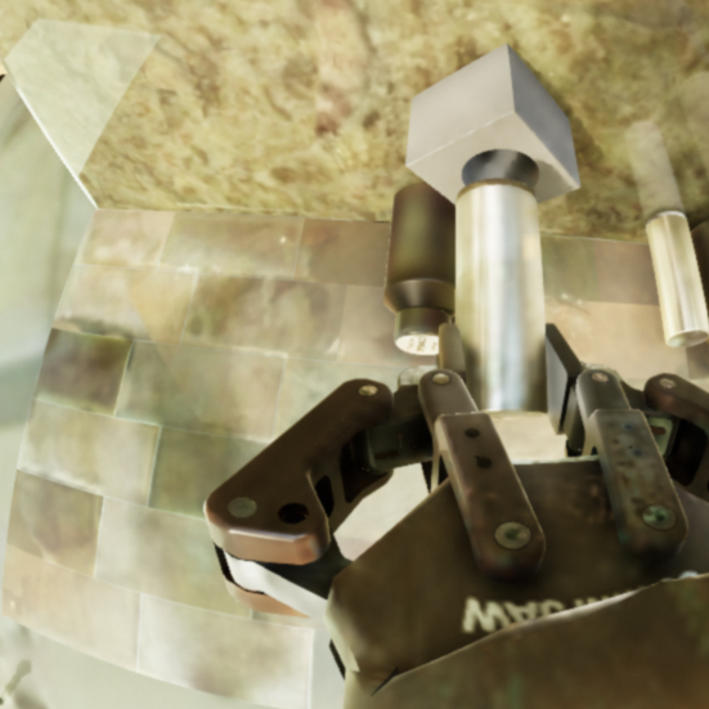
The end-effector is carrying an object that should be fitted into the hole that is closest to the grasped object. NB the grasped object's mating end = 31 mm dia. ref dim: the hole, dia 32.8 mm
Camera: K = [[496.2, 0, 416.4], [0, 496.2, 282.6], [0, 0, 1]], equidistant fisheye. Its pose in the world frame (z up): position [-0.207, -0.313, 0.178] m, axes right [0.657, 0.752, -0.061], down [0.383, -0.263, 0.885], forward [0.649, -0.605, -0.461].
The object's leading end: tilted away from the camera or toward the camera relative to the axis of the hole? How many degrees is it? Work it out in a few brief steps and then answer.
Leading end at (496, 200)
50 mm back along its center line: (500, 328)
If it were straight, that would be at (498, 323)
The difference has a component of 6.7 px away from the camera
At about 1.16 px/mm, that's 6.7 / 1.16 = 5.8 mm
Its tail end leans asin(5.8 / 50) = 7° that way, so its leading end points toward the camera
Final answer: Toward, 7 degrees
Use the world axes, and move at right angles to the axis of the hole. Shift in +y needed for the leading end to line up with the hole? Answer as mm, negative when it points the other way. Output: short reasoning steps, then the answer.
Move right ≈ 2.1 mm, along [0.53, 0.85, 0.00]
Move away from the camera ≈ 10.2 mm, along [0.85, -0.53, 0.00]
y: 2.1 × 0.85 + 10.2 × -0.53 = -3.6 mm
Final answer: -3.6
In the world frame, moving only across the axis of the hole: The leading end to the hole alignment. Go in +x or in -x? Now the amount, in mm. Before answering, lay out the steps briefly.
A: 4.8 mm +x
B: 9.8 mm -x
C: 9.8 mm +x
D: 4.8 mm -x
Move right ≈ 2.1 mm, along [0.53, 0.85, 0.00]
Move away from the camera ≈ 10.2 mm, along [0.85, -0.53, 0.00]
x: 2.1 × 0.53 + 10.2 × 0.85 = 9.8 mm
Final answer: C
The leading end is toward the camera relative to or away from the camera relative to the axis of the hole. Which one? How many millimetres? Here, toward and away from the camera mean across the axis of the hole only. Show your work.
Leading end at (496, 200), hole at (500, 175)
Gap along the axis ≈ 20.5 mm
Pushed straight in, it lands at (494, 159)
Its miss has a component of 16.3 px toward the camera
Scale that way ≈ 1.59 px/mm
Offset = 16.3 / 1.59 = 10.3 mm
Final answer: Toward, 10.3 mm
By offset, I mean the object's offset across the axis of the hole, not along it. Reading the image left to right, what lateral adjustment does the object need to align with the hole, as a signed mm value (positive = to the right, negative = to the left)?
+2.1 mm
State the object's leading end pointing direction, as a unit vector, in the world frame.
[-0.10, 0.05, -0.99]
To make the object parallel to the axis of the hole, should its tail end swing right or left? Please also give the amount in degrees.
Left, 1 degree
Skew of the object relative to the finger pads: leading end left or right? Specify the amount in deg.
Right, 1 degree
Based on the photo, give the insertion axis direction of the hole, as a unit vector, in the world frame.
[0.00, 0.00, -1.00]
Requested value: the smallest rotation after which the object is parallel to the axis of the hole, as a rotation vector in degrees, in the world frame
[-3, -6, 0]
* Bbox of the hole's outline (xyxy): [461, 148, 539, 199]
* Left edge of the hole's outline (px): (461, 177)
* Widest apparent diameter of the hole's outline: 78 px
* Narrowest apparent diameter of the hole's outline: 50 px
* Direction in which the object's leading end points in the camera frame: [0.03, -0.93, 0.36]
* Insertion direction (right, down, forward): [0.06, -0.89, 0.46]
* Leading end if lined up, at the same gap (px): (502, 215)
